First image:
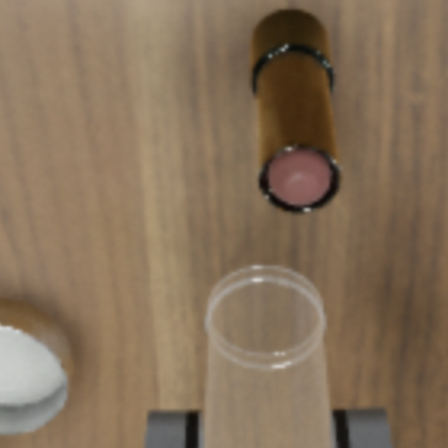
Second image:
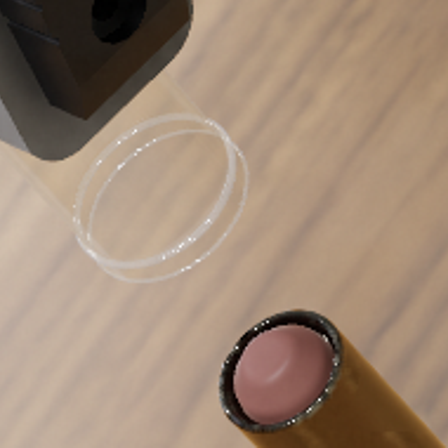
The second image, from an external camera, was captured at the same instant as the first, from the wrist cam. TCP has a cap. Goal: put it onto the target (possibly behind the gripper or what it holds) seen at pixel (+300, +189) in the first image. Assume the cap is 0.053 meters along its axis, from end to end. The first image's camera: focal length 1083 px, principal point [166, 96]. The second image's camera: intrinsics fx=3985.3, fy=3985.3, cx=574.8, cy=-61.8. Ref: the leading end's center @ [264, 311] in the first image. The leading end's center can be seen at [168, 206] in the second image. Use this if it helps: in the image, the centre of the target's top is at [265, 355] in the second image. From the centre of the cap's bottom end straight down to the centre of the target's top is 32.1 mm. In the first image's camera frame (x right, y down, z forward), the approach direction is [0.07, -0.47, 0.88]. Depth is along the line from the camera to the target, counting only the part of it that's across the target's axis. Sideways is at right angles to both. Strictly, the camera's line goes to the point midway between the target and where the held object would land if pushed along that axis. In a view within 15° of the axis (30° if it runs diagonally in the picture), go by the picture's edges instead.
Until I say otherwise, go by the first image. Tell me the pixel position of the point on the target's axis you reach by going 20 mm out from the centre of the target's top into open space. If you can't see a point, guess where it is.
[305, 256]
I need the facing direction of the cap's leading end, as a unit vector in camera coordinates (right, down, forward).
[0.06, -0.49, 0.87]
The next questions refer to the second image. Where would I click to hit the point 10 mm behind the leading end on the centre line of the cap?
[119, 151]
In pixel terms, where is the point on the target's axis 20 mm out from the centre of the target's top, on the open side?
[174, 258]
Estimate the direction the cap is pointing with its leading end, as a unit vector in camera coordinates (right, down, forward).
[0.41, 0.58, 0.70]
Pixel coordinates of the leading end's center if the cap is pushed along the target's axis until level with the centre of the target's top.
[317, 365]
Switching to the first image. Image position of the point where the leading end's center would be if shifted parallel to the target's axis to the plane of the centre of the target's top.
[262, 197]
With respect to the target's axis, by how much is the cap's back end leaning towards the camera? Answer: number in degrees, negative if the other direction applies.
-1
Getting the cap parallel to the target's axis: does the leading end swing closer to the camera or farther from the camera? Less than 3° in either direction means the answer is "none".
none
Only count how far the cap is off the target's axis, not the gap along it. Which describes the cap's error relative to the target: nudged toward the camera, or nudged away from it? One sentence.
It's nudged away from the camera.
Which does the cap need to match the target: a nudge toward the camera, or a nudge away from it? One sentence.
It needs a nudge toward the camera.
